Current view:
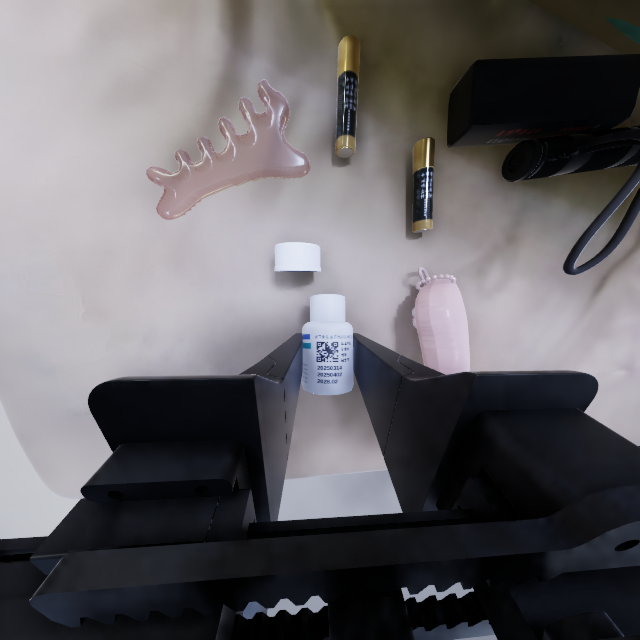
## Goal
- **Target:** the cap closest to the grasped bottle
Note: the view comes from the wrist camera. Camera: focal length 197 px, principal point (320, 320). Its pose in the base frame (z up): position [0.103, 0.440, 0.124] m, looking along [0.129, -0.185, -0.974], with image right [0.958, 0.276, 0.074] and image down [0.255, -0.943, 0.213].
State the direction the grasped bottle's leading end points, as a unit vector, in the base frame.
[-0.24, 0.92, -0.30]
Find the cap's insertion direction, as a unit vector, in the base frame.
[-0.27, 0.96, 0.00]
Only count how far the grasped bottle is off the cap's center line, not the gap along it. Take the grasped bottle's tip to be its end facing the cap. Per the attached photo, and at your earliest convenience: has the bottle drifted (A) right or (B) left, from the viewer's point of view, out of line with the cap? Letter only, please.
A
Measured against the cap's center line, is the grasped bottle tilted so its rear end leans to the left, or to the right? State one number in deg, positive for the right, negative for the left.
-0.3
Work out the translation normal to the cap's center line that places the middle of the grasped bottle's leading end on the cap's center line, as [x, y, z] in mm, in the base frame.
[-15.4, -4.3, -3.5]
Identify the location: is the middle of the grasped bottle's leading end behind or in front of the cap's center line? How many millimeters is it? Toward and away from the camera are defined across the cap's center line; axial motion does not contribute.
Hard to tell from this view: somewhere between 16.0 mm in front and 12.0 mm behind. A closer look or another angle would help.
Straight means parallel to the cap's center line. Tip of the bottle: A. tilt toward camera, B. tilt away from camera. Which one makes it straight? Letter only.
A
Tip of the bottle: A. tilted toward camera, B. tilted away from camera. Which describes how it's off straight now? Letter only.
B
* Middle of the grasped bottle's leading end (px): (327, 297)
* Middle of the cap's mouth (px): (298, 271)
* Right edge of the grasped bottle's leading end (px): (344, 297)
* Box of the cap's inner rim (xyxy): [278, 270, 317, 271]
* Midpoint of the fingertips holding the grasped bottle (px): (322, 342)
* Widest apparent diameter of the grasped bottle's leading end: 35 px
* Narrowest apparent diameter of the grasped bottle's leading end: 7 px
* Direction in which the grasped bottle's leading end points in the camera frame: [0.00, -1.00, 0.09]
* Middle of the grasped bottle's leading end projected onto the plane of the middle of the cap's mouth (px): (328, 271)
